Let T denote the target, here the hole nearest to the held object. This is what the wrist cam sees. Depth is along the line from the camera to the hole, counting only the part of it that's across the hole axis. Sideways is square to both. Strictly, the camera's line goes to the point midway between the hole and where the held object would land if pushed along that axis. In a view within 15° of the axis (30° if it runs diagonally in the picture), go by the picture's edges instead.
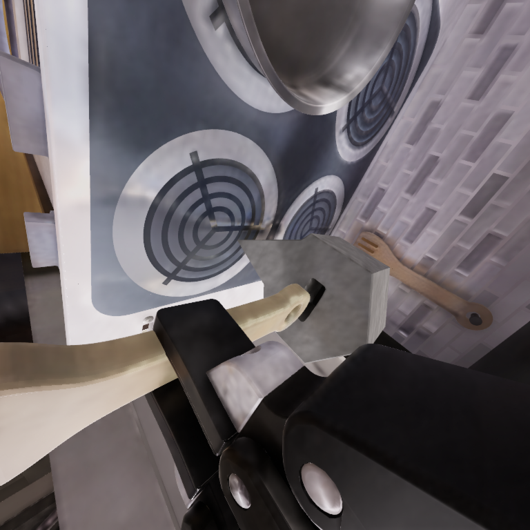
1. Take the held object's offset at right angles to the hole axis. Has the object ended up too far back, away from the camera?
Yes
